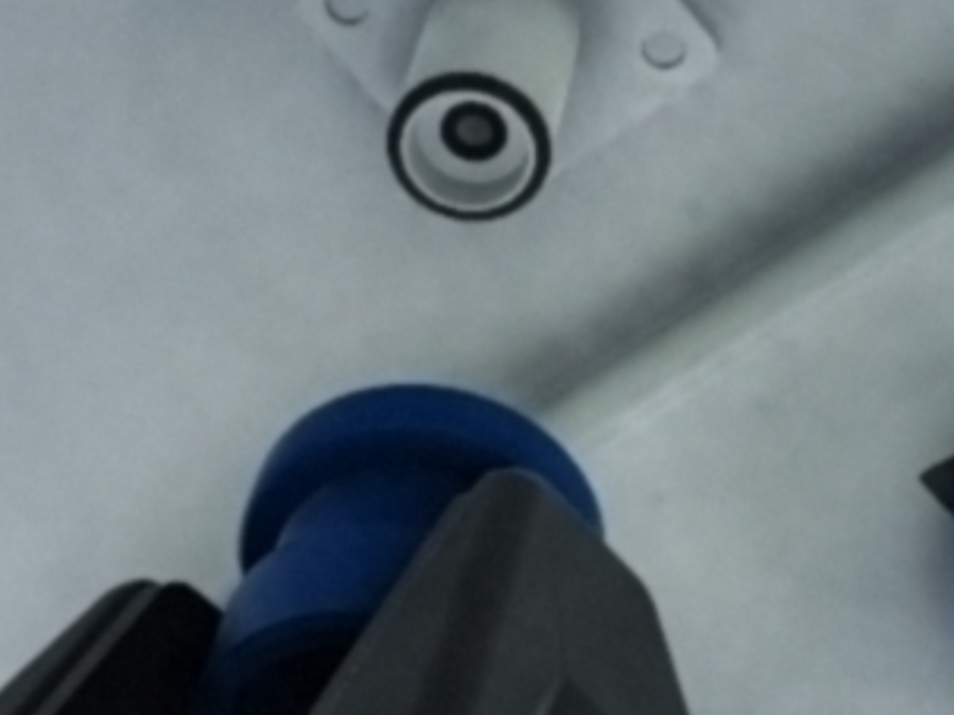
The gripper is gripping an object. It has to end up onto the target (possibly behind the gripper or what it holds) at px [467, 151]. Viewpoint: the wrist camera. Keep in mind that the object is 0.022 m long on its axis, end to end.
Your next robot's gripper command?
Move the object 2.9 mm left and 1.6 mm to the far side. Then slide it straight on.
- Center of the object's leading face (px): (428, 529)
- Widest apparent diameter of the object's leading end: 360 px
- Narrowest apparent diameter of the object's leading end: 293 px
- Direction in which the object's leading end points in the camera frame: [0.13, -0.49, 0.86]
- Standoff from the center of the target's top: 35.0 mm
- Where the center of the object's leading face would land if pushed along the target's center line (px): (529, 141)
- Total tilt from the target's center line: 1 degree
